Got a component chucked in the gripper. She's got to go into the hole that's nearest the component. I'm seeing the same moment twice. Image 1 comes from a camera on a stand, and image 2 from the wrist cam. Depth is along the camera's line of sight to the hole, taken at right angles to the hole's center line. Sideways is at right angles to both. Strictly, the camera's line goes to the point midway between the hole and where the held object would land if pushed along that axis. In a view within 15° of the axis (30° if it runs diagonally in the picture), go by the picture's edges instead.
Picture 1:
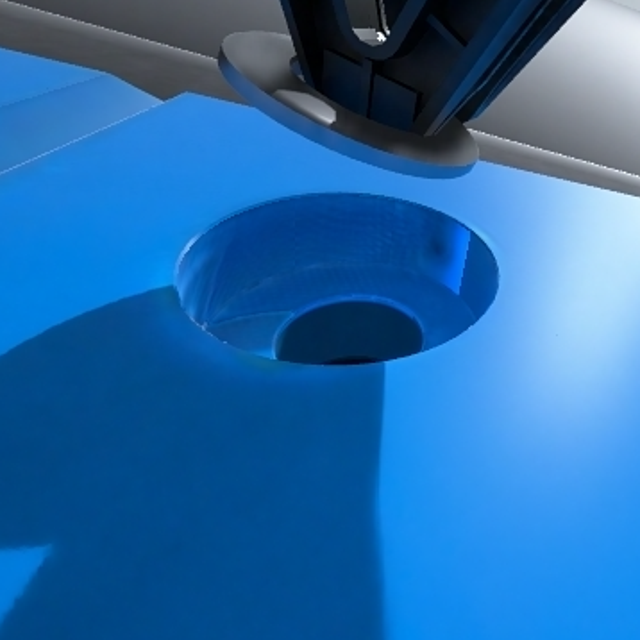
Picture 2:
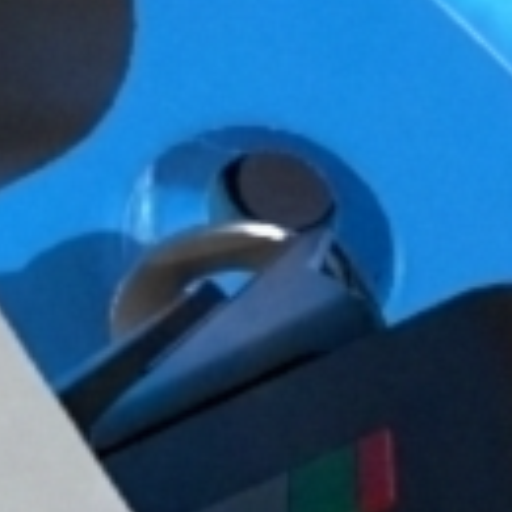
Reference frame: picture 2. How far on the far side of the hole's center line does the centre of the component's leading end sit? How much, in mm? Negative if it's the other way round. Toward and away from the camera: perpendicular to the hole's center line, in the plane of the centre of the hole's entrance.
-2

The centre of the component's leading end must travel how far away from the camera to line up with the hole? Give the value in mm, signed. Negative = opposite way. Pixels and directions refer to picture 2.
2

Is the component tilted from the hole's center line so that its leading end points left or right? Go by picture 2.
left

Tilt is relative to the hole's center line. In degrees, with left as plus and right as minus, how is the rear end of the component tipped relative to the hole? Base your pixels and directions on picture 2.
-17°
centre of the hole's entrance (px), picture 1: (359, 260)
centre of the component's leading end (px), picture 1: (362, 114)
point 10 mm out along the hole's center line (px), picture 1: (363, 201)
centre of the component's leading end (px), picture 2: (229, 318)
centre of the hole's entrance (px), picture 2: (255, 256)
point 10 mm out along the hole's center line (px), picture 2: (244, 289)
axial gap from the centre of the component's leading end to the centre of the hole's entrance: 22 mm
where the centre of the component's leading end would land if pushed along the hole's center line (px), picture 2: (255, 244)
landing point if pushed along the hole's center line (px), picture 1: (353, 253)

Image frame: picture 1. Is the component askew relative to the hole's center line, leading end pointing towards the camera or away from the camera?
towards

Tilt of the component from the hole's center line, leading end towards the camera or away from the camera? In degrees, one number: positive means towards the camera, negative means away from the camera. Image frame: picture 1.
2

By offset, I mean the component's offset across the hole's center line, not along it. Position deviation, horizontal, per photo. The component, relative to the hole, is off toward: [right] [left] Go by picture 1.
Left
